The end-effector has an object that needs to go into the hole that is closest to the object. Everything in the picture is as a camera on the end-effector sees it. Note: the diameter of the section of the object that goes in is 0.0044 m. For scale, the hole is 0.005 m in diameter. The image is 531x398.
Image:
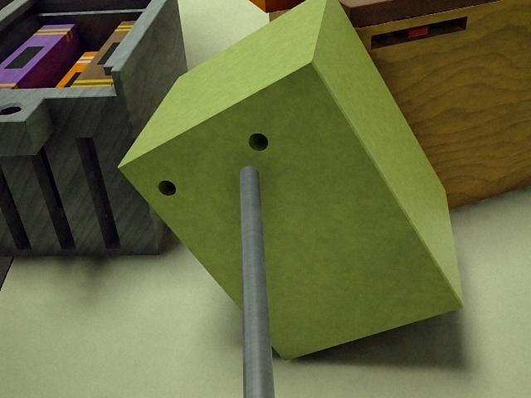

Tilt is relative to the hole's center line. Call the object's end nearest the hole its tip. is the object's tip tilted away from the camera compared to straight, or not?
yes
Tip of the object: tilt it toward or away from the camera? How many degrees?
Toward, 7°
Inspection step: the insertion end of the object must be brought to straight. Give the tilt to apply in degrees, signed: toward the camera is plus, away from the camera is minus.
7°
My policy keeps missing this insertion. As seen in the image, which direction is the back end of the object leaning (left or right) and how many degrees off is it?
Right, 10 degrees
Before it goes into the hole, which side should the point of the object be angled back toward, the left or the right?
It should be angled back toward the right.
